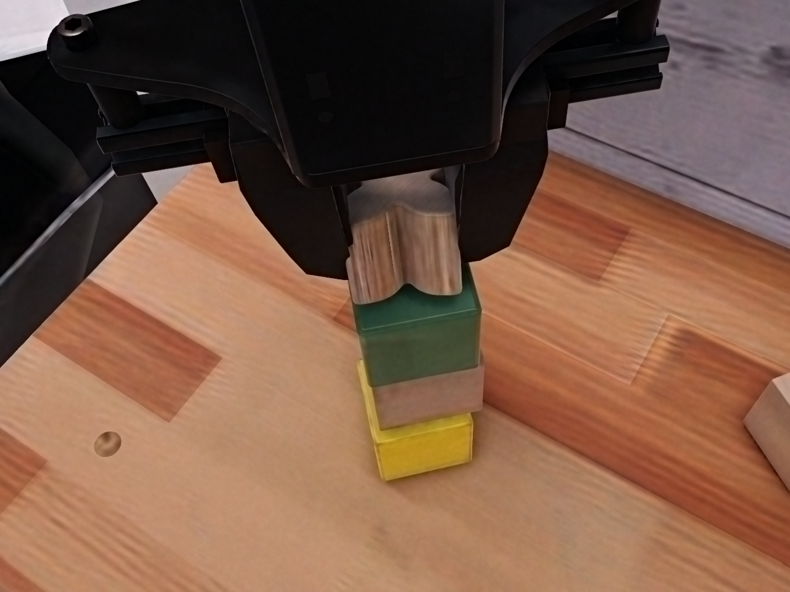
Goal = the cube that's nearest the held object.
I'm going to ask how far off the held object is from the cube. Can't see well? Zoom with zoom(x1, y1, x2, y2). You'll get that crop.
zoom(280, 110, 570, 400)
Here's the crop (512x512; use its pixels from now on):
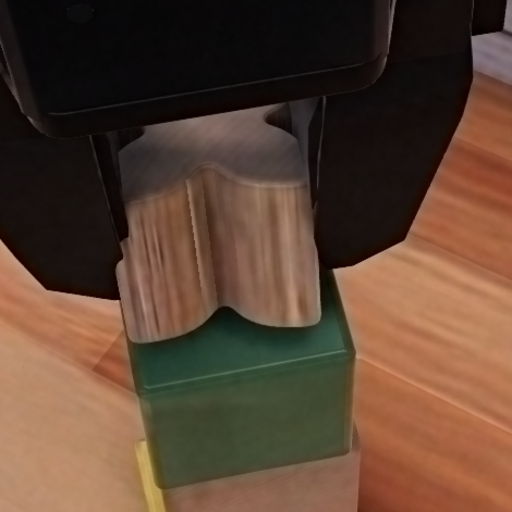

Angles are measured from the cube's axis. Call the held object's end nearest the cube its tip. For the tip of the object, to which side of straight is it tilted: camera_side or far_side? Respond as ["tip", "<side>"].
["tip", "camera_side"]

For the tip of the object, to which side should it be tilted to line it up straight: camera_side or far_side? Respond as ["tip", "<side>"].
["tip", "far_side"]

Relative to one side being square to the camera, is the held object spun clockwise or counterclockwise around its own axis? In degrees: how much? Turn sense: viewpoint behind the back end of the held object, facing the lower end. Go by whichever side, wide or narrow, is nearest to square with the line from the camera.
2° clockwise

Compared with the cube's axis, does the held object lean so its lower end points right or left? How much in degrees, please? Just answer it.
1° right

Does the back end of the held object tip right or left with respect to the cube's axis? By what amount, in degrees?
1° left

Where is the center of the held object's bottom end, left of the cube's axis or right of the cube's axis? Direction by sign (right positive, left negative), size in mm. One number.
0

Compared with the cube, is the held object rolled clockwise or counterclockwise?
Clockwise

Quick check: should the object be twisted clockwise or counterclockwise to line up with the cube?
counterclockwise

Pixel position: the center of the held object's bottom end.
(221, 267)

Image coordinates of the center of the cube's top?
(226, 282)

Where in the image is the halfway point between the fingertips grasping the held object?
(214, 211)

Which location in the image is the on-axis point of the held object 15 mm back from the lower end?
(211, 182)

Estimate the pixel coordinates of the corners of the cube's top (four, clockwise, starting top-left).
(103, 215), (308, 177), (359, 354), (136, 396)

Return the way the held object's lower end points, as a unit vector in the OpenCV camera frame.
[0.09, 0.67, 0.74]

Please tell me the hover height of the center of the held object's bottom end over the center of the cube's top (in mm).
4

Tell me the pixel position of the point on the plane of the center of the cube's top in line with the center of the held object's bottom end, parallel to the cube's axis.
(222, 283)
